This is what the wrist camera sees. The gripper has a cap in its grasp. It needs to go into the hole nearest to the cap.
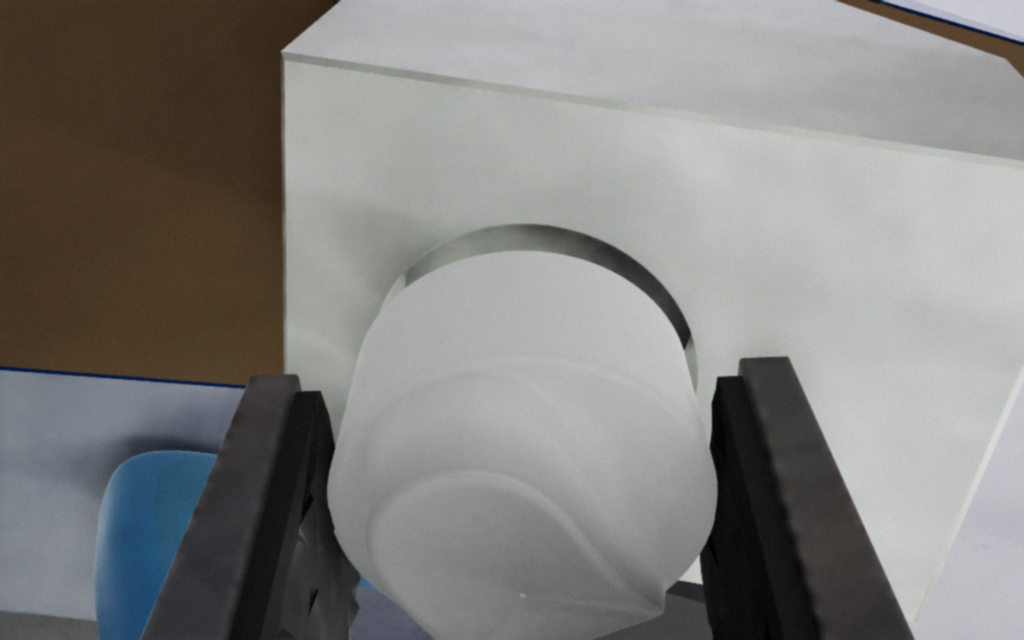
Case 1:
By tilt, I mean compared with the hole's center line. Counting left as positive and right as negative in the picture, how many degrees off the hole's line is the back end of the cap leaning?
-9°
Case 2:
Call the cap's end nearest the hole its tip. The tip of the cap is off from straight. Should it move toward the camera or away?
away
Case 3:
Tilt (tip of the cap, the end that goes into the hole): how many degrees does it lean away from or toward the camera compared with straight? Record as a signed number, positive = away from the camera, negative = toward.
-3°
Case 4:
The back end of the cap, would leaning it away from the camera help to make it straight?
No
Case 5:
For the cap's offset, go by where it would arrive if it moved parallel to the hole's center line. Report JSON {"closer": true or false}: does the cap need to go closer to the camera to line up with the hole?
{"closer": false}
